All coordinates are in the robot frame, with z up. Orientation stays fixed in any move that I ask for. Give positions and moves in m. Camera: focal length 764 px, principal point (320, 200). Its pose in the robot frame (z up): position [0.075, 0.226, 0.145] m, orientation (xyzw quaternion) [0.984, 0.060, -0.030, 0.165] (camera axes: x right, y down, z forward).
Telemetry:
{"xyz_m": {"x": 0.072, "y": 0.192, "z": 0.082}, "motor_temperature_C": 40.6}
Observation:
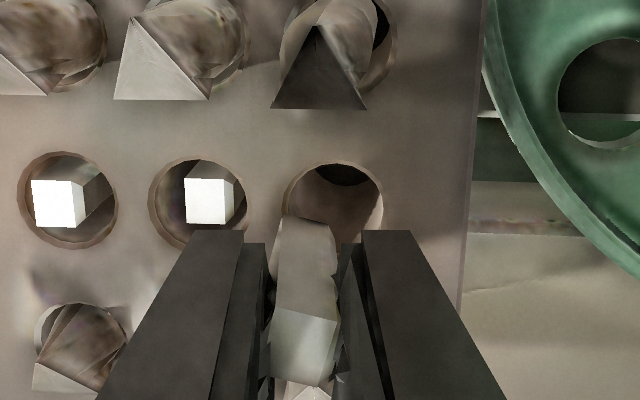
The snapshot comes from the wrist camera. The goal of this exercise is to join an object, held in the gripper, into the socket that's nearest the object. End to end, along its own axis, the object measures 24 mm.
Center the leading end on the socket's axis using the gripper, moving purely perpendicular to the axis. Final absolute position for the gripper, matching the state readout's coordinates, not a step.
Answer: {"x": 0.075, "y": 0.192, "z": 0.082}
